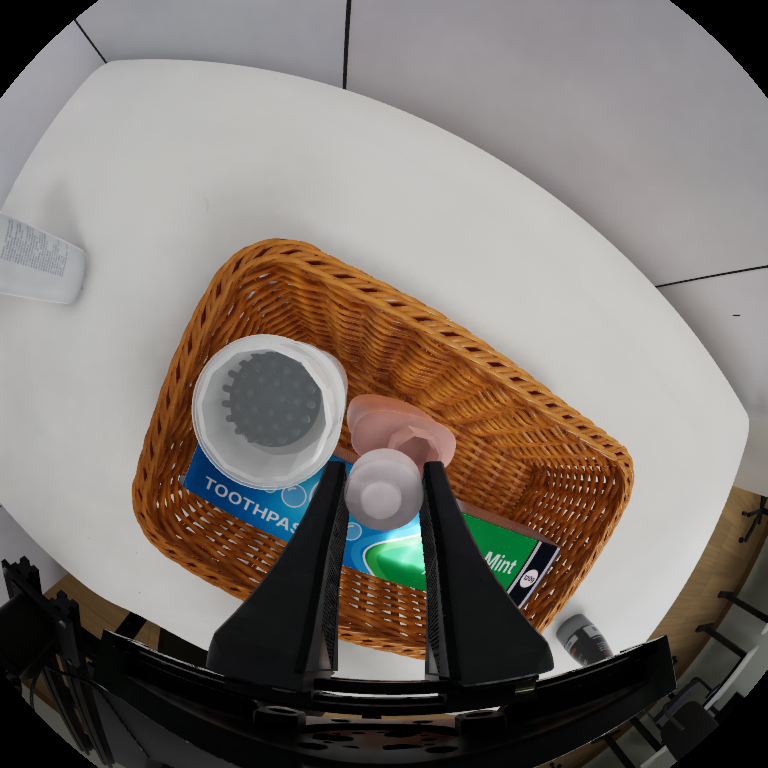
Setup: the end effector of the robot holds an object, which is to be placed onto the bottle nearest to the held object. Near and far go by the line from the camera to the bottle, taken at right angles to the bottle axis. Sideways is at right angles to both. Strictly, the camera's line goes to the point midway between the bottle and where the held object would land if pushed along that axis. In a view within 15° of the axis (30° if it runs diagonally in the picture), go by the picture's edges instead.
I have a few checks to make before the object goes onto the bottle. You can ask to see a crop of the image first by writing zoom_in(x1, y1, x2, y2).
zoom_in(300, 370, 490, 560)
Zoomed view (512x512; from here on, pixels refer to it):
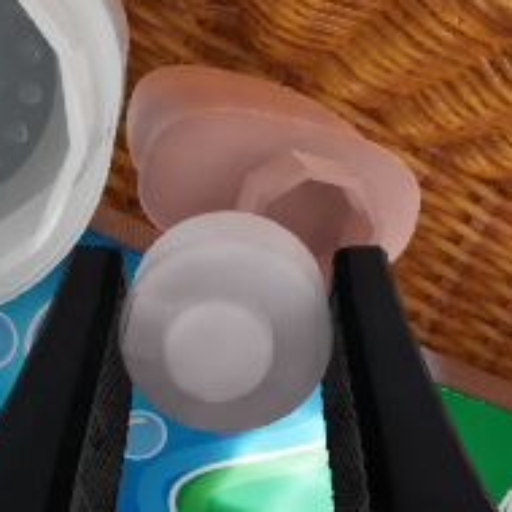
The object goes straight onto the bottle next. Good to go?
Not yet. Tilt the object's rear end 7.2° right and 4.3° farther from the camera, pivoting on its leading end. Move the object 1.43 cm right. Then guide it straight on.
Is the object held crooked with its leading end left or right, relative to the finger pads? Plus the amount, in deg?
1.1° right
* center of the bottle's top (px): (315, 238)
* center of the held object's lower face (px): (228, 301)
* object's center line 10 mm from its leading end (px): (226, 328)
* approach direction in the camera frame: [-0.11, -0.06, 0.99]
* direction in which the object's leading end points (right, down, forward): [0.03, -0.05, 1.00]
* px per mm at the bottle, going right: 7.2
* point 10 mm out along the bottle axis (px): (332, 260)
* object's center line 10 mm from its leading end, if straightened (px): (238, 329)
